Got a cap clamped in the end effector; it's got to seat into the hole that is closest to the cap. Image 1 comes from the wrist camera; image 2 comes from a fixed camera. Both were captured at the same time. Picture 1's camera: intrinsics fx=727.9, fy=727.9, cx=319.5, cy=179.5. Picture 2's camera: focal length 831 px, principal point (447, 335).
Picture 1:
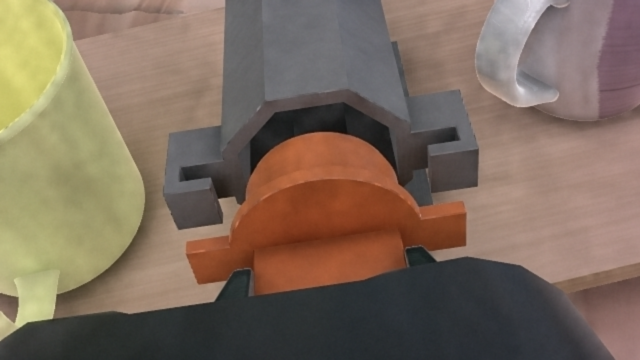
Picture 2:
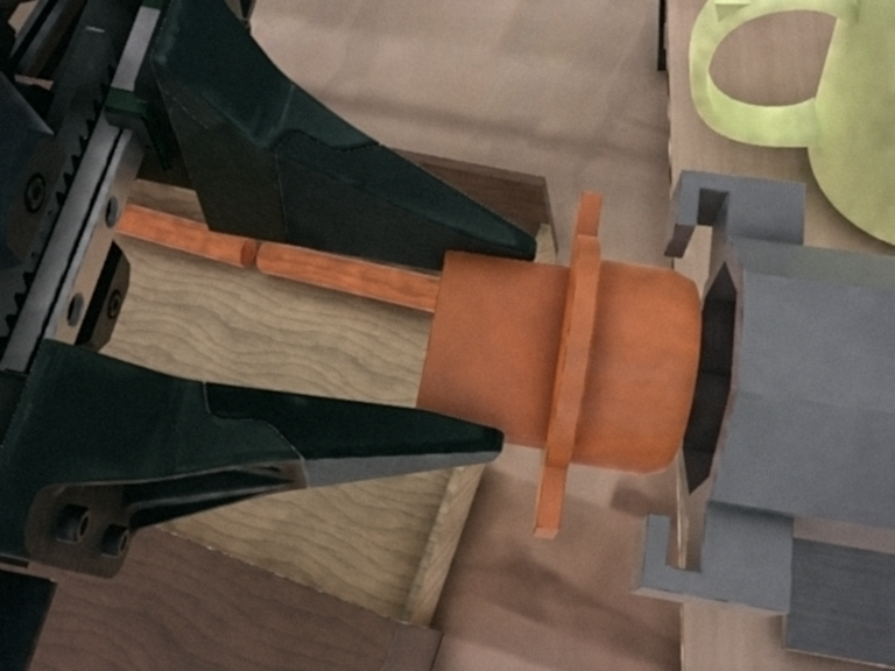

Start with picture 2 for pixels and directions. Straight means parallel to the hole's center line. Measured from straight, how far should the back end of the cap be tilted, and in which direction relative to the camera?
2°, away from the camera
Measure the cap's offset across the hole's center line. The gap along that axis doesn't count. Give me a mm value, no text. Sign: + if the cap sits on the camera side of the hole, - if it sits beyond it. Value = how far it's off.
-1.9
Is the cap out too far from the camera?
Yes
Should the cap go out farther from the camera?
No
